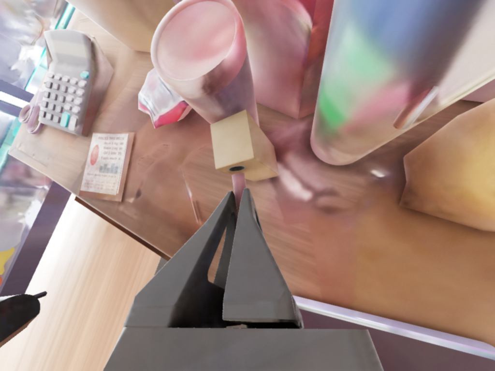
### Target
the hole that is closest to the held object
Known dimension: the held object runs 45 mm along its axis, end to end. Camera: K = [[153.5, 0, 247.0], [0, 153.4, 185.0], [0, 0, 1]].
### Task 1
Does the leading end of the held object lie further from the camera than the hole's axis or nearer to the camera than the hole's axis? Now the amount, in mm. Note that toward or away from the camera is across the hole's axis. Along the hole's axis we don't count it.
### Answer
Hard to tell from this view: somewhere between 2.0 mm nearer and 10.0 mm further. I'd look again from closer, or from another side.
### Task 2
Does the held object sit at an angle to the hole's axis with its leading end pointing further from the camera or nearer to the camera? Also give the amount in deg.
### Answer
0°
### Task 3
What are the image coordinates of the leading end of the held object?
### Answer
(238, 174)
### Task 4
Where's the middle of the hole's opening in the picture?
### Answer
(236, 168)
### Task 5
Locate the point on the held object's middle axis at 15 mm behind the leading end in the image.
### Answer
(240, 193)
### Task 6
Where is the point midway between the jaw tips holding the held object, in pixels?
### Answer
(240, 194)
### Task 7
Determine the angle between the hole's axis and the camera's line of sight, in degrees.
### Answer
74°
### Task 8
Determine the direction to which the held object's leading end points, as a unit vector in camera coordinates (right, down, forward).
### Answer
[-0.15, -0.97, 0.16]
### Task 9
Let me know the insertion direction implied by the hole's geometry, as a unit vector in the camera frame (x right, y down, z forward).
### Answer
[-0.15, -0.97, 0.16]
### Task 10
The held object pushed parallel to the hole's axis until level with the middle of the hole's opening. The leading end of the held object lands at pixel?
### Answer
(237, 170)
